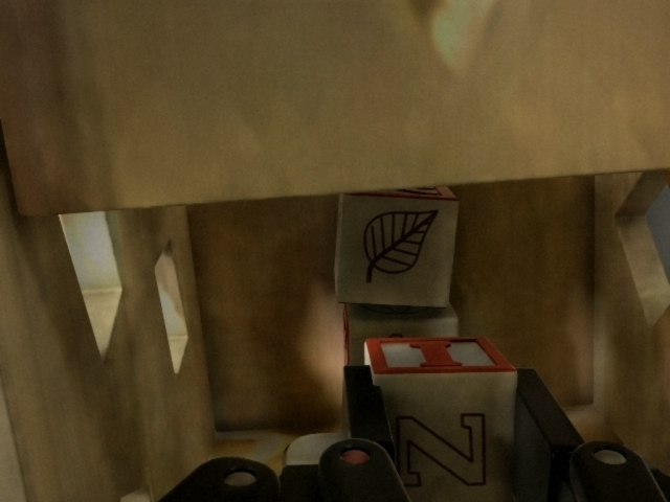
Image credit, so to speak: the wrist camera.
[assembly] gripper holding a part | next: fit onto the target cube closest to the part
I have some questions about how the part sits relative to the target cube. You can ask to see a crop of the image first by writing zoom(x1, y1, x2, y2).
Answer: zoom(280, 210, 550, 480)
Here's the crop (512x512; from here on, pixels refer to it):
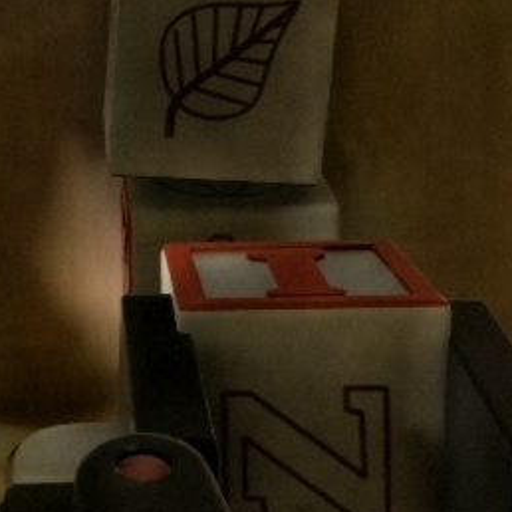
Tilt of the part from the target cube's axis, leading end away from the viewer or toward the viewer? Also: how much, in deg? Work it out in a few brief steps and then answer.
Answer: If it were straight, the part would be seen about 26° from end-on
It's seen about 20° from end-on
Its rear end leans 26 - 20 = 6° toward the viewer, so its leading end points away from the viewer
Answer: away, 6°
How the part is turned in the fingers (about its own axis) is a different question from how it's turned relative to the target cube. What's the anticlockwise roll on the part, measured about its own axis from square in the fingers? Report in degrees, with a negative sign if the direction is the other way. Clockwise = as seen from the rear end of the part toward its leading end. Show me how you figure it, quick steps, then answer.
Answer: Across its leading end, its midline runs from (161, 359) to (391, 355)
Square in the fingers, that would run from (161, 356) to (391, 358)
So it's rolled about 2° anticlockwise
Answer: 2
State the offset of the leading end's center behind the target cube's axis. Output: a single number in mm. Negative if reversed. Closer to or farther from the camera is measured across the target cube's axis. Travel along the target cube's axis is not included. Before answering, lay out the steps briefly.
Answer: Leading end at (276, 357), target cube at (235, 306)
Gap along the axis ≈ 23.2 mm
Pushed straight on, it lands at (255, 287)
Its miss has a component of 12.8 px toward the viewer
Scale that way ≈ 6.46 px/mm
Offset = 12.8 / 6.46 = 2.0 mm
Answer: -2.0
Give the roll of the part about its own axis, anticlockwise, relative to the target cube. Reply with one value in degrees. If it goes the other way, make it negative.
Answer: -1
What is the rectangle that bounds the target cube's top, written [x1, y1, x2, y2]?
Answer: [126, 203, 343, 405]
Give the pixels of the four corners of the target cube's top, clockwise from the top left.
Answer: (126, 210), (343, 203), (340, 398), (130, 405)
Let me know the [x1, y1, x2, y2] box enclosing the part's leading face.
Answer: [160, 237, 393, 475]
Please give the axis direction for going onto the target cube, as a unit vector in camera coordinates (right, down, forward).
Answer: [-0.02, -0.25, 0.97]
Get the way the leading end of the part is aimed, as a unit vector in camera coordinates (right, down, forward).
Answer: [-0.03, -0.13, 0.99]
